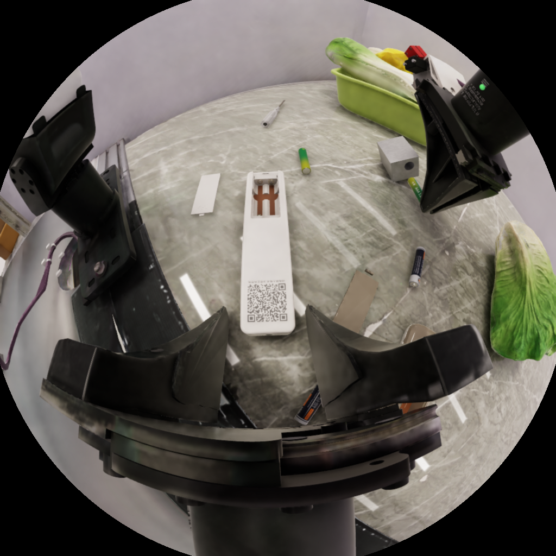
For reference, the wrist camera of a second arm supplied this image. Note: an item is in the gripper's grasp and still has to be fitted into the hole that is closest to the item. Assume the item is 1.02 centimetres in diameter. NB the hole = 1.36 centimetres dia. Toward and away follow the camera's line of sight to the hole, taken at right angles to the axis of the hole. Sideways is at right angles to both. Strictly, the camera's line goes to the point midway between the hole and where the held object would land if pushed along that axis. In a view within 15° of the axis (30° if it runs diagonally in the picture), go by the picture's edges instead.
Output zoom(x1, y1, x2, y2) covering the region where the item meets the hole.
zoom(360, 140, 460, 240)
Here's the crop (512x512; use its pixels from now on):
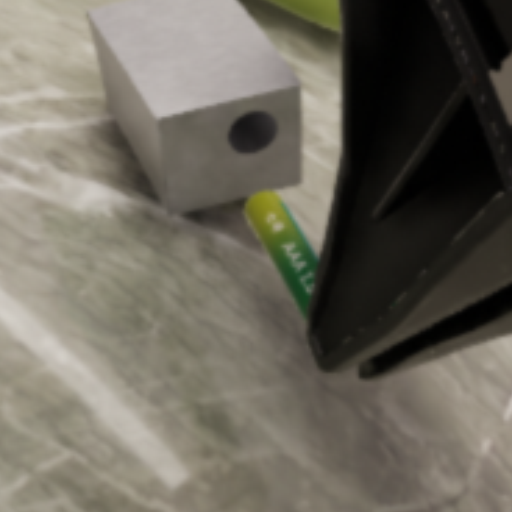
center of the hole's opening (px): (252, 132)
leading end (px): (262, 205)
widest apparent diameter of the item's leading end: 40 px
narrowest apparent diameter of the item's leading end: 28 px
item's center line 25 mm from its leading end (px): (308, 284)
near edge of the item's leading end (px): (254, 192)
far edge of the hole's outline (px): (263, 149)
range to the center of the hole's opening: 27.0 cm
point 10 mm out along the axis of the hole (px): (270, 160)
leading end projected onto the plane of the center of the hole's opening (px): (230, 152)
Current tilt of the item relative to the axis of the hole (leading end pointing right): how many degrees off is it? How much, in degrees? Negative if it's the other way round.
-2
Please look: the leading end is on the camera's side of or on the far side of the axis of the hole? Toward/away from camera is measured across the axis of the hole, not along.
far side
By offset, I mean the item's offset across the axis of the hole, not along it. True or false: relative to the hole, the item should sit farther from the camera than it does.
False
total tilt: 2°
